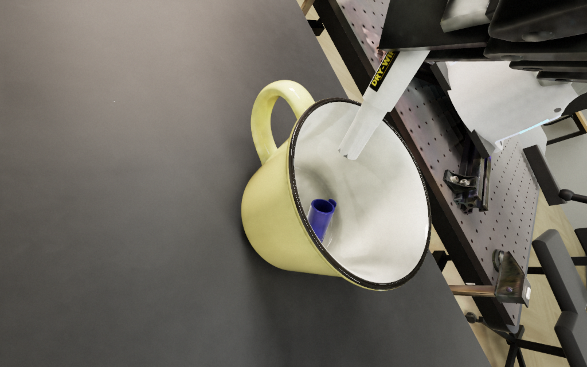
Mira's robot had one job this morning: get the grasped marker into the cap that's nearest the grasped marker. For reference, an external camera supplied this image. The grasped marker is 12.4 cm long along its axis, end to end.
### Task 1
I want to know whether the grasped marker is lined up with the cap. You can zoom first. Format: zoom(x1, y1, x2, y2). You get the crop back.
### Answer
zoom(260, 80, 430, 250)
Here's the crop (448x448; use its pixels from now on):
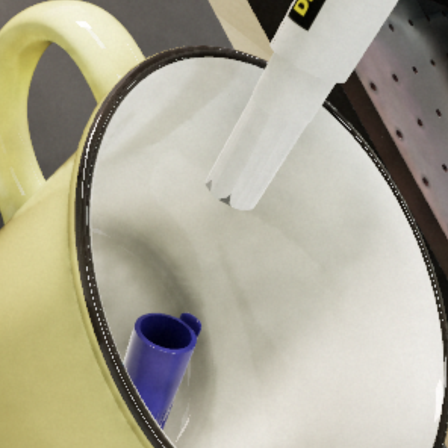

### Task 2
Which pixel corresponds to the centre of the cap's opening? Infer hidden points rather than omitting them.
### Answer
[165, 331]

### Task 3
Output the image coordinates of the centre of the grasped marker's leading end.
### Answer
[230, 192]

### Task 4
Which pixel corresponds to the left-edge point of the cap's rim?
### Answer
[140, 322]

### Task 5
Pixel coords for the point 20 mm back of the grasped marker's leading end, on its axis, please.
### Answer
[279, 110]

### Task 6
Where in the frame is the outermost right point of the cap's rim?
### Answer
[191, 340]

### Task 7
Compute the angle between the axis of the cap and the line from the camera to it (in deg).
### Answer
55.0

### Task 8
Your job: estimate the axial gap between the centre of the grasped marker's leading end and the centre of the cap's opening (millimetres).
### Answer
38

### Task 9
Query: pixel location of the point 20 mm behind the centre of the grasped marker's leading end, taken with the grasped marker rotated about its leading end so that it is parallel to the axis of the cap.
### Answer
[262, 101]

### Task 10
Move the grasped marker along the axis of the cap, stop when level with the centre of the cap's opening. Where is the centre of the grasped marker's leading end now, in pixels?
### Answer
[180, 331]

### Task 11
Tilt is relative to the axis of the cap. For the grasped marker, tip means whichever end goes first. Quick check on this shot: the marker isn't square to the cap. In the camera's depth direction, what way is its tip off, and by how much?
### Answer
Away from the camera, 5.5°

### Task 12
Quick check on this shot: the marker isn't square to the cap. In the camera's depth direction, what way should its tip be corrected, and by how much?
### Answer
Toward the camera, 5.5°

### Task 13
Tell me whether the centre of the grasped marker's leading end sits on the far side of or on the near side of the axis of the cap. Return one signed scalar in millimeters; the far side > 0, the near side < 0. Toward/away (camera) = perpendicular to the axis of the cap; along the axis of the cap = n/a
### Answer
2

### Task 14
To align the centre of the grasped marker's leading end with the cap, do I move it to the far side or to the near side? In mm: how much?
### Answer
2 mm to the near side

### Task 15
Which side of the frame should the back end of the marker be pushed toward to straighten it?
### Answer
Left

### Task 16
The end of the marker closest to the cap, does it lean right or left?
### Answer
It leans left.

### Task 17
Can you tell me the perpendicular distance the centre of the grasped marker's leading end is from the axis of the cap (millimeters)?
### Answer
4
